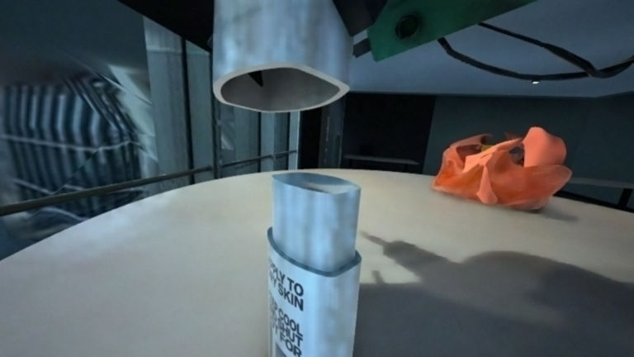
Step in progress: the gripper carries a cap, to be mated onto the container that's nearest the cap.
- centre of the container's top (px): [312, 179]
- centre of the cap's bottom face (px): [274, 97]
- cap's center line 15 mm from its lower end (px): [276, 43]
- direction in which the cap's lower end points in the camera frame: [-0.06, 0.99, 0.08]
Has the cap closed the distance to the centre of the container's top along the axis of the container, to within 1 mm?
no
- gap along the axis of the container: 27 mm
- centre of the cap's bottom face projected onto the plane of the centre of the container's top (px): [274, 189]
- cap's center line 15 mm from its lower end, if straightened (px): [274, 39]
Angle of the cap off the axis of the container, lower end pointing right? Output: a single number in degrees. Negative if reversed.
-2
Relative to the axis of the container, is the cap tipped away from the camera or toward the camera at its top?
away
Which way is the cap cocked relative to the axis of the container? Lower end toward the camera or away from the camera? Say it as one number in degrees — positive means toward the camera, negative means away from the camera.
7
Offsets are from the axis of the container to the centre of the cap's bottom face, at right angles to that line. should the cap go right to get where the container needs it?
yes
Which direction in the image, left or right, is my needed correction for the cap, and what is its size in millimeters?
Right, 13 mm
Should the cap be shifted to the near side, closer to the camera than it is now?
No
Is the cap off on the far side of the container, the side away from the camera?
No
